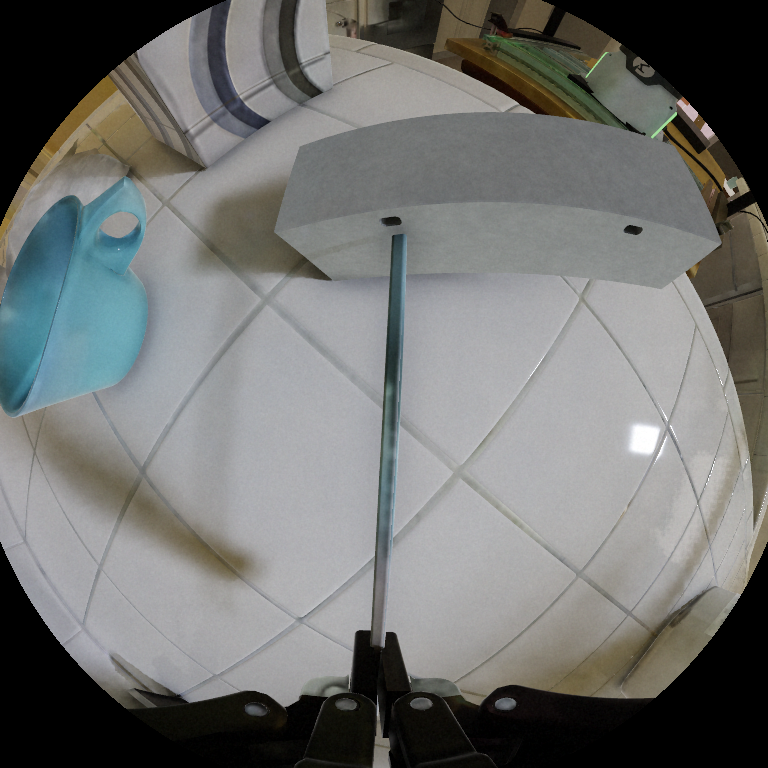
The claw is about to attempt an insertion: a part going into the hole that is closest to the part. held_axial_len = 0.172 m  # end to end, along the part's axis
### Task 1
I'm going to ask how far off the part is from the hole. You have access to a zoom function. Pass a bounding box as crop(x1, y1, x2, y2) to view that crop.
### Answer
crop(340, 200, 460, 320)
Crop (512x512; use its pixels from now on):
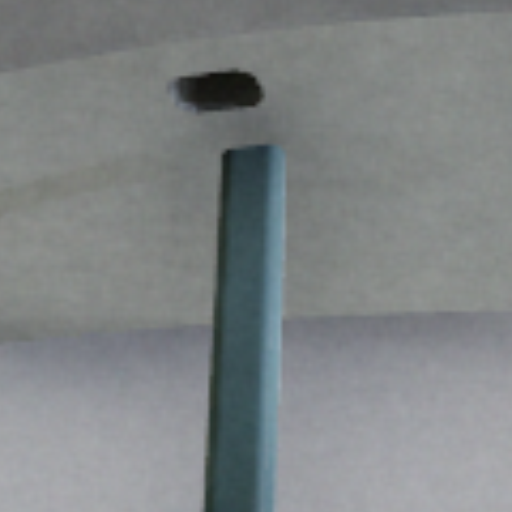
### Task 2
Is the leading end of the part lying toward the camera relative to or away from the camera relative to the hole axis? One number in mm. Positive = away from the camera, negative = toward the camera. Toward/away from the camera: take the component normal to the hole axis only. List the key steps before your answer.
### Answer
Leading end at [253, 157], hole at [215, 92]
Gap along the axis ≈ 2.0 mm
Pushed straight in, it lands at [254, 134]
Its miss has a component of 40.0 px away from the camera
Scale that way ≈ 8.08 px/mm
Offset = 40.0 / 8.08 = 5.0 mm
=> 5.0
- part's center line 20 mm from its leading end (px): [243, 412]
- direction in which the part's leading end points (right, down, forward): [0.05, -0.99, 0.12]
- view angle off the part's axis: 54°
